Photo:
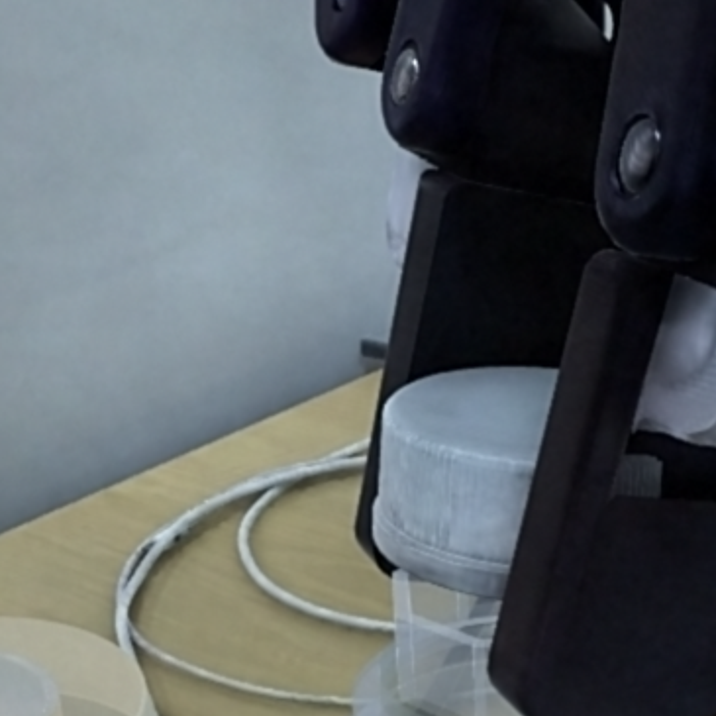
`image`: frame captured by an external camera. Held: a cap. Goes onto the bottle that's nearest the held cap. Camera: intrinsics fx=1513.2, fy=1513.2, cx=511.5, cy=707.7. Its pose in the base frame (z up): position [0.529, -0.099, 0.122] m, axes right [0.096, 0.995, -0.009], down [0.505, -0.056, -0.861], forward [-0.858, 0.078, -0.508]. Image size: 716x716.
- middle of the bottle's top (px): [513, 587]
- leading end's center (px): [531, 538]
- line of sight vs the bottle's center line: 64°
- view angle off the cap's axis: 68°
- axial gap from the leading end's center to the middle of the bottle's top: 3.7 mm
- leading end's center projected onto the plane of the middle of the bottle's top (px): [531, 575]
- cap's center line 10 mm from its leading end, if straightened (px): [531, 433]

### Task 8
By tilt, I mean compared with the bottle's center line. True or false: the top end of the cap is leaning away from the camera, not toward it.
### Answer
True

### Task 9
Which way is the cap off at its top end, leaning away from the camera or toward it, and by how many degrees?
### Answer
Away from the camera, 2°

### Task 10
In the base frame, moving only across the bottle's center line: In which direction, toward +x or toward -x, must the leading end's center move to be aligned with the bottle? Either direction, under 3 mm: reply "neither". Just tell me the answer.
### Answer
neither

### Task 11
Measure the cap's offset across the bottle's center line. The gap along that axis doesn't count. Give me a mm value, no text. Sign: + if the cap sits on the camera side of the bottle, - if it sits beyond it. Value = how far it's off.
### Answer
-2.5

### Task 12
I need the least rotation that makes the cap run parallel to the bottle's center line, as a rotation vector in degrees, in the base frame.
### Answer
[4, 2, 0]

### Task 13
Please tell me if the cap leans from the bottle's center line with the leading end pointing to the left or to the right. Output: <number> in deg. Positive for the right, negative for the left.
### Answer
-4

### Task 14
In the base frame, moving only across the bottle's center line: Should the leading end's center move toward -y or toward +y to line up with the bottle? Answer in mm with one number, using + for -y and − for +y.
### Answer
1.9

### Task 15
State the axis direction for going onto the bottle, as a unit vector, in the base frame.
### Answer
[0.00, 0.00, -1.00]
